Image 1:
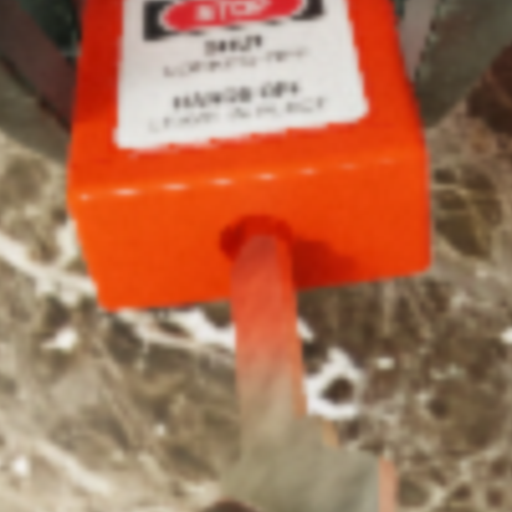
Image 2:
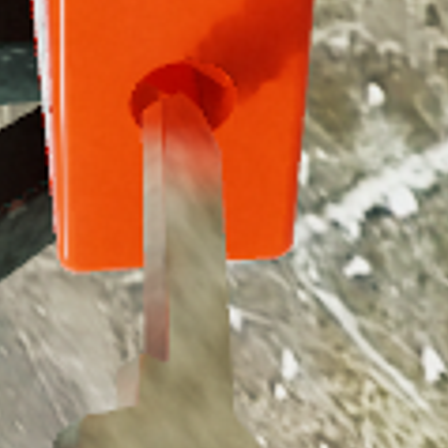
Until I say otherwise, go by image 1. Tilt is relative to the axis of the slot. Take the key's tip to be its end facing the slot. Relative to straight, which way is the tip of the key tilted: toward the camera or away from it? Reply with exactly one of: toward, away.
away
